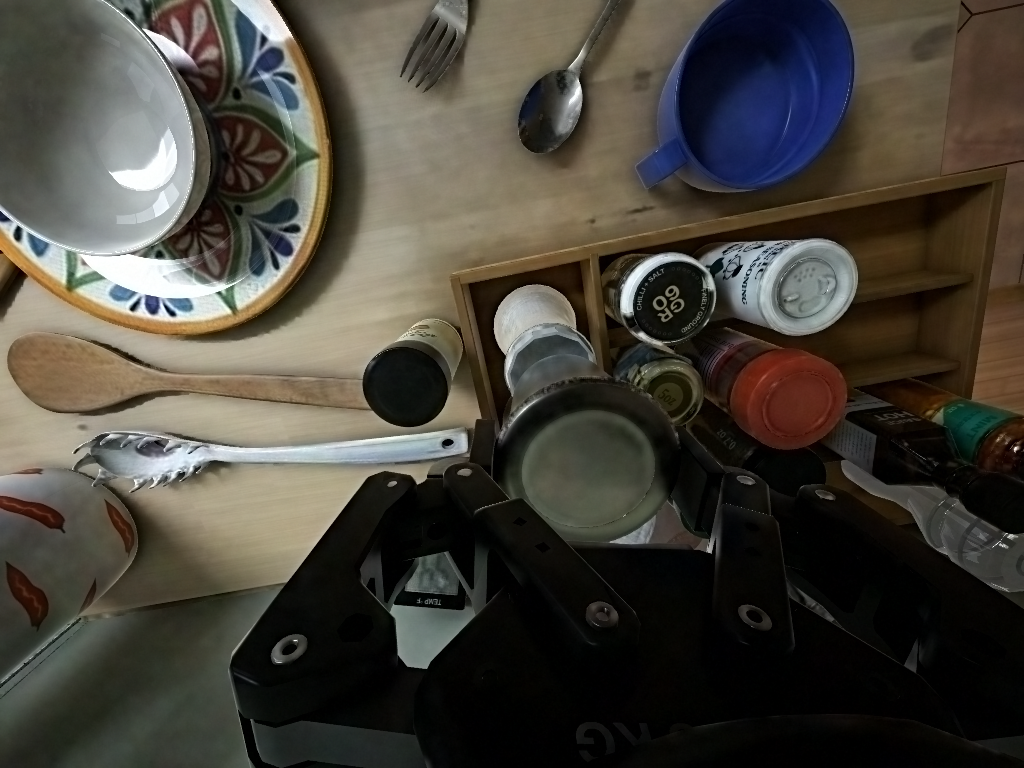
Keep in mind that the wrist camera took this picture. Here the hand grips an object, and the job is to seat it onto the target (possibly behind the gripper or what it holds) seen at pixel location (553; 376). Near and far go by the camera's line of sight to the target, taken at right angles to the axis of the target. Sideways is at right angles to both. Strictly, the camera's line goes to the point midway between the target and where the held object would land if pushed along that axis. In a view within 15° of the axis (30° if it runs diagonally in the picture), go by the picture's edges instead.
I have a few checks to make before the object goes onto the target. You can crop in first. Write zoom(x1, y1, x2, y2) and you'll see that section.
zoom(450, 230, 670, 450)
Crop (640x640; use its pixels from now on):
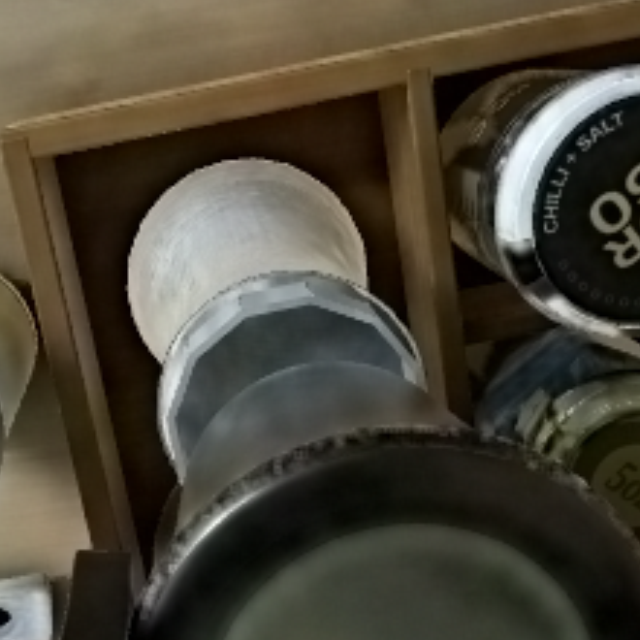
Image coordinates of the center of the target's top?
(299, 427)
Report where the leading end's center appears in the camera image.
(327, 502)
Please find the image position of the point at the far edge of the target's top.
(341, 542)
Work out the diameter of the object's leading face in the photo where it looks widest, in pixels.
295 px
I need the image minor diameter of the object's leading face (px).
270 px
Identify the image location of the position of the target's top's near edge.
(255, 304)
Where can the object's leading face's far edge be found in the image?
(372, 625)
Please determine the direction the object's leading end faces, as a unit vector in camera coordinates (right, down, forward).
[-0.02, -0.32, 0.95]
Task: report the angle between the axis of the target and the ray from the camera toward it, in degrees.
17.8°
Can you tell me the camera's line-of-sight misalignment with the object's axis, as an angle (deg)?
22.8°
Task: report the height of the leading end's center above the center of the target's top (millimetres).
5.8 mm
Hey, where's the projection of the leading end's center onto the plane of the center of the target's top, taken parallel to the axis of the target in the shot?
(323, 490)
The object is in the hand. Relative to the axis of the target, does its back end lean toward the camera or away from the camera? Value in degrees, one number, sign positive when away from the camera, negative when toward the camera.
1.3
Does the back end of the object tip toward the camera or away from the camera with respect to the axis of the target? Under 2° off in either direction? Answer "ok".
ok
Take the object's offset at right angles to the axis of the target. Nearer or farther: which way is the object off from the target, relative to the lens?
Farther
